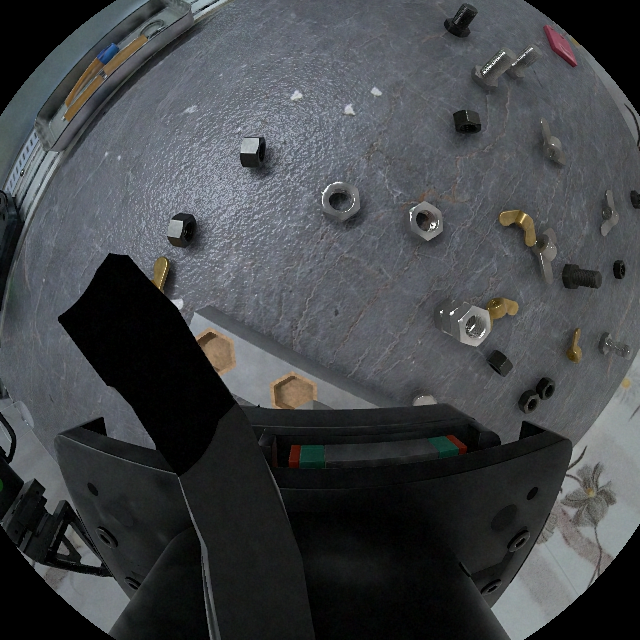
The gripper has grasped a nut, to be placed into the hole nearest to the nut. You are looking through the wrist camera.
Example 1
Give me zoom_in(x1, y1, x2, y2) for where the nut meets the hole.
zoom_in(240, 310, 390, 460)
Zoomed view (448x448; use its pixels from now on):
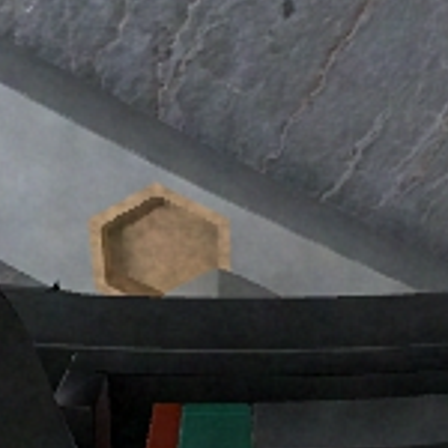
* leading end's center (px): [220, 329]
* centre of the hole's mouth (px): [160, 256]
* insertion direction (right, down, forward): [-0.01, -0.21, 0.98]
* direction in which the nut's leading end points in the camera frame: [-0.01, -0.18, 0.98]
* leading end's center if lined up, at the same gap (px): [146, 335]
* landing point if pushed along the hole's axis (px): [222, 250]
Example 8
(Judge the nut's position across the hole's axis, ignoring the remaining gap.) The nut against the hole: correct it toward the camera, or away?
away
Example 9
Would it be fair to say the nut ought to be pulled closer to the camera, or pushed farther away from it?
pushed
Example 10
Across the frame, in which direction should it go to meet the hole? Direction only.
left
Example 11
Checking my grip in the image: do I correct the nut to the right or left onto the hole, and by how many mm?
Left, 13 mm
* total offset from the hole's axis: 14 mm
